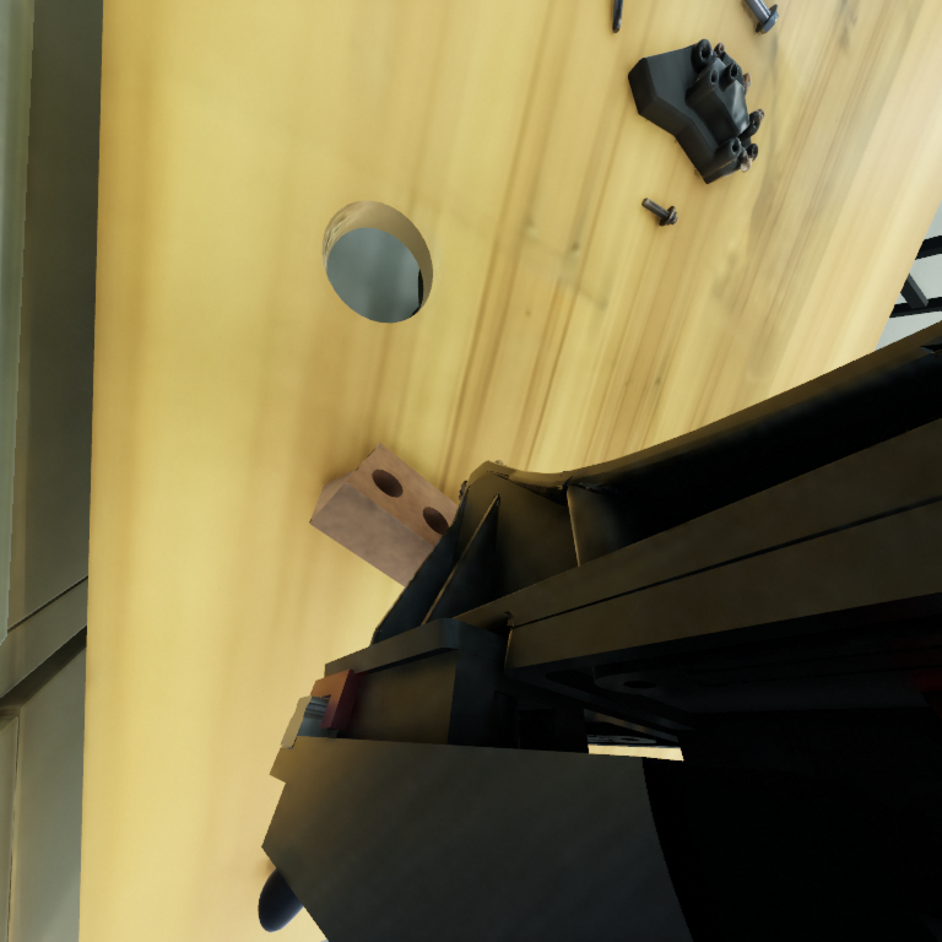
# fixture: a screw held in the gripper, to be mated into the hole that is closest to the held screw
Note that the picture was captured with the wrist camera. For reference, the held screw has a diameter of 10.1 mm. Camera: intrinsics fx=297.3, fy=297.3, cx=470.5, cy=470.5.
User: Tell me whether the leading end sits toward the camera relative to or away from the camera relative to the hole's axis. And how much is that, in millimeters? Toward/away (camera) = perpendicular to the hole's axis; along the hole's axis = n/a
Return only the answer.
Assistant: away, 5 mm

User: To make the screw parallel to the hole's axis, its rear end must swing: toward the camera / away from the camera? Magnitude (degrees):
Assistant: away, 14.2°
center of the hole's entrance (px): (436,520)
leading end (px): (461,499)
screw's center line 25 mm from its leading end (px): (497,466)
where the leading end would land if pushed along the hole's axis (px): (441,517)
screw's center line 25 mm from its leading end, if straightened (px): (500,462)
